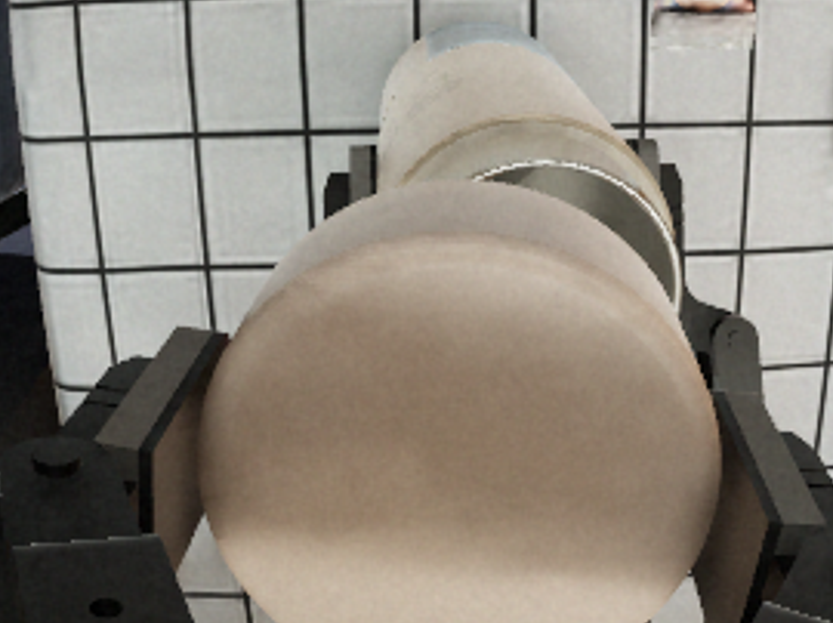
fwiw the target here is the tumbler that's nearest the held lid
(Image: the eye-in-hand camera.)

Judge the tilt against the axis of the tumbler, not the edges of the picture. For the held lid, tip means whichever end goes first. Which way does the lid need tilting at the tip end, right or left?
Left
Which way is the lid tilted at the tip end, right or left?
Right
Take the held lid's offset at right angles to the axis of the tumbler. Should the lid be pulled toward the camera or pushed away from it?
pushed
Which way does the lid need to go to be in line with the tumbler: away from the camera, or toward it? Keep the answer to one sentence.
It needs to go away from the camera.
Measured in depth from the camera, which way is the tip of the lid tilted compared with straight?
Away from the camera
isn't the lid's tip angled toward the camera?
no
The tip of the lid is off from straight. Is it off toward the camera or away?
away
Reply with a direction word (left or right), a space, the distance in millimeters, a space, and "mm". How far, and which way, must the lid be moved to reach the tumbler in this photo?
right 16 mm
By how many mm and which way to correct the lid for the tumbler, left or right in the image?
16 mm right
